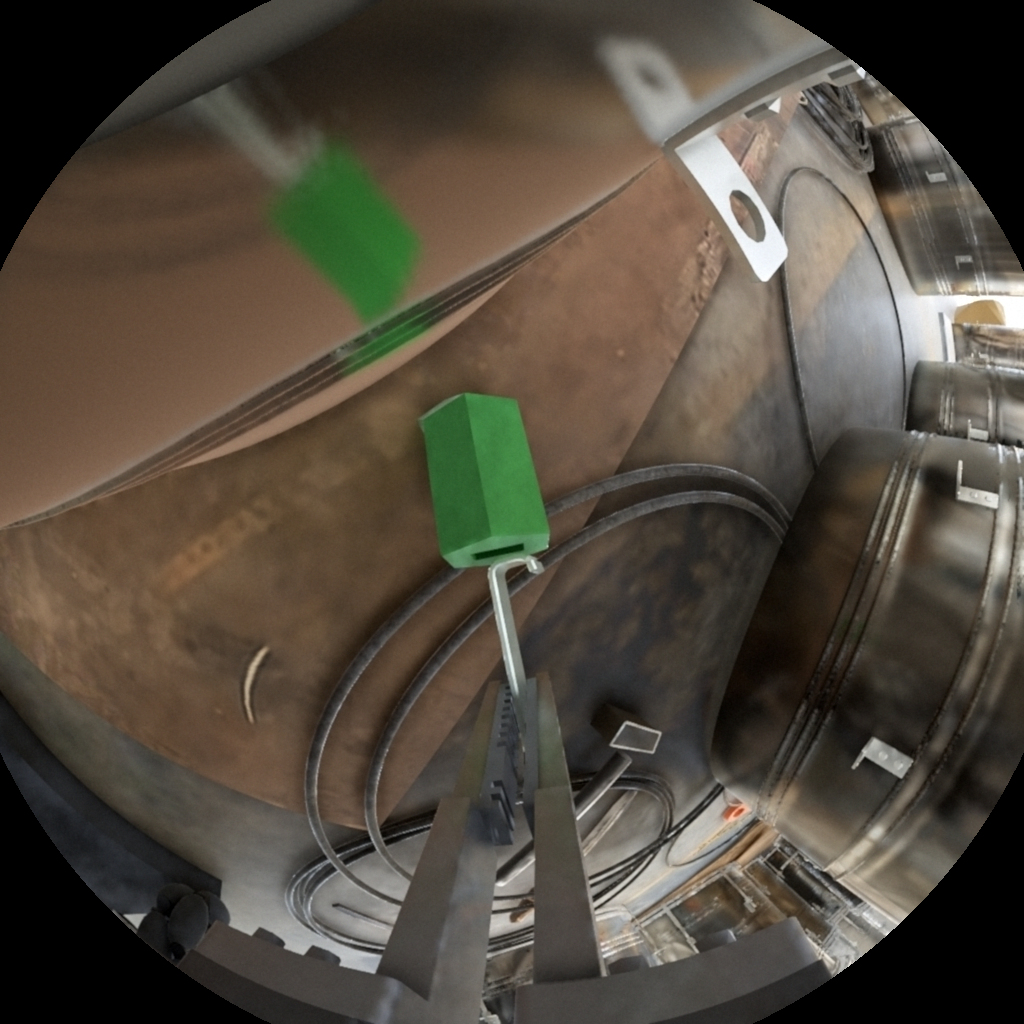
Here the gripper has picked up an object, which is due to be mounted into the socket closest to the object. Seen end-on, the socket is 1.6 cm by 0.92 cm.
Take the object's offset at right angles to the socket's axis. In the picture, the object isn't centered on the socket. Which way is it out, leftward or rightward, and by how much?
Rightward, 4.1 mm
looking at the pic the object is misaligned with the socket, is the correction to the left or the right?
to the left
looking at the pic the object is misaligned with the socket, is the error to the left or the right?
to the right
